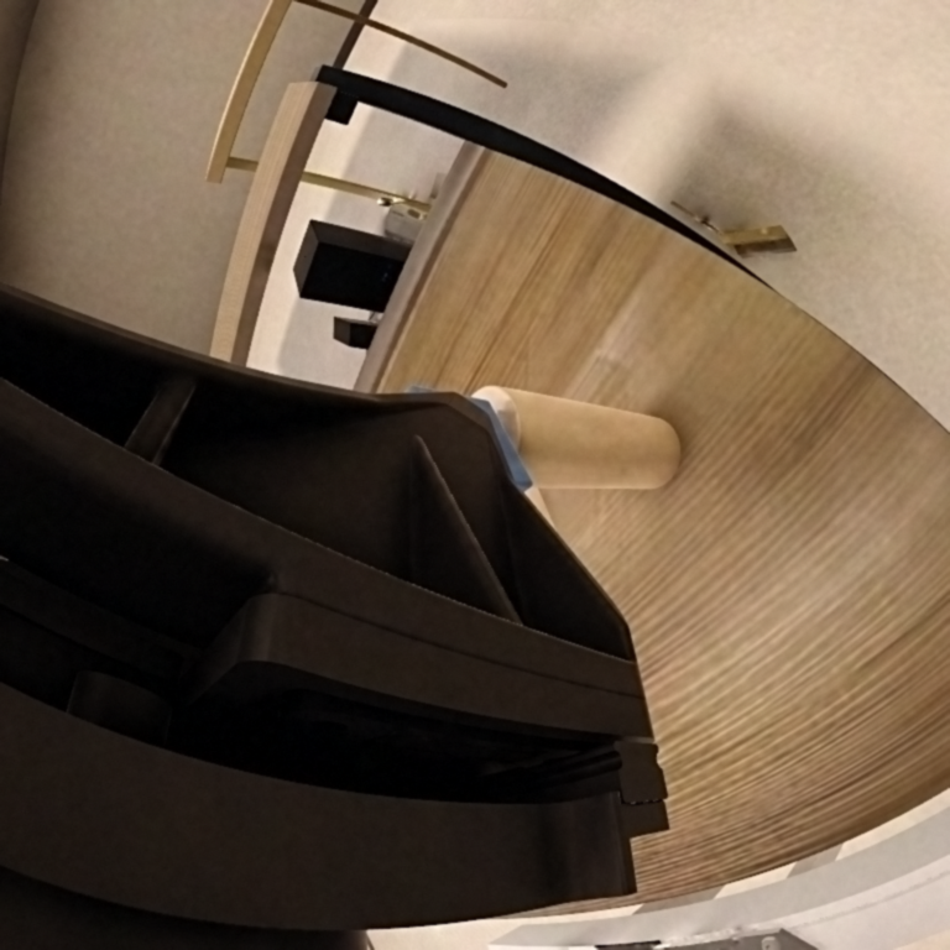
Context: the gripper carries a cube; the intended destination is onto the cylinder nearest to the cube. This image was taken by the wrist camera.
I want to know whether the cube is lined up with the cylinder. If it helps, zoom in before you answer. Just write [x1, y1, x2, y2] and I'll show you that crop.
[350, 350, 640, 640]
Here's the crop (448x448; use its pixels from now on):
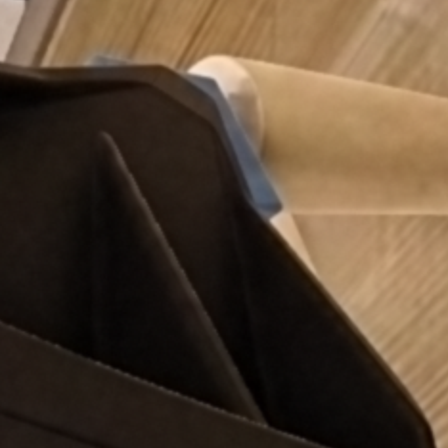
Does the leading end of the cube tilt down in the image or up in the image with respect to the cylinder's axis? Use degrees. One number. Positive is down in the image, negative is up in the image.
1
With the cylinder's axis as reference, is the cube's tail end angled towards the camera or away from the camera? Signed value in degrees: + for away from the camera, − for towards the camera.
-15
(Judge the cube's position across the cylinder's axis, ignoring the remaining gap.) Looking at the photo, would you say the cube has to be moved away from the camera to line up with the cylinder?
Yes
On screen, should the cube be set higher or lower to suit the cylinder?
higher
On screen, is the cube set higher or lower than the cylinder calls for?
lower
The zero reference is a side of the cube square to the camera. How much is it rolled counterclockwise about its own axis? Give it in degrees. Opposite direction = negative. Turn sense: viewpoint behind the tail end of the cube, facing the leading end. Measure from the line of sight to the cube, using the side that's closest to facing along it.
34
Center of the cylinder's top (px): (207, 133)
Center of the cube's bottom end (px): (189, 187)
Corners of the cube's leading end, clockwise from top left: (109, 168), (214, 75), (286, 209), (165, 294)
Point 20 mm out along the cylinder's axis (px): (116, 125)
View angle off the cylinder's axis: 52°
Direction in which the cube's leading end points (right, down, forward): [0.61, 0.01, 0.79]
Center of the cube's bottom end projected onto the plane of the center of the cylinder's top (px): (223, 188)
